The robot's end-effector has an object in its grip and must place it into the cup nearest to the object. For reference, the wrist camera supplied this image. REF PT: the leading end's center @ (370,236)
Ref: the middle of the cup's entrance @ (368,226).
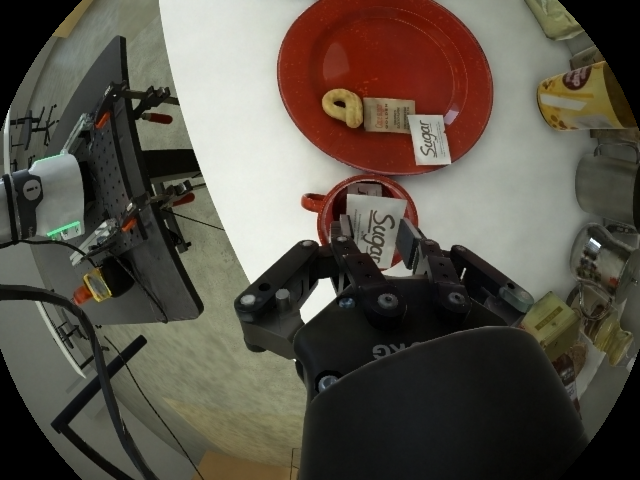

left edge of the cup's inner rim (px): (320,224)
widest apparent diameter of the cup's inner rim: 94 px
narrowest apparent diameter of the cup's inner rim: 91 px
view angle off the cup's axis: 15.1°
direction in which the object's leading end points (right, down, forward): [0.12, -0.55, 0.83]
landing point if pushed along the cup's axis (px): (368,224)

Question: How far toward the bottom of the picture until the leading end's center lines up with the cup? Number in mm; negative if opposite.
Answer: +2

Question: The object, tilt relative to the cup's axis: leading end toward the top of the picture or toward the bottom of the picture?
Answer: up
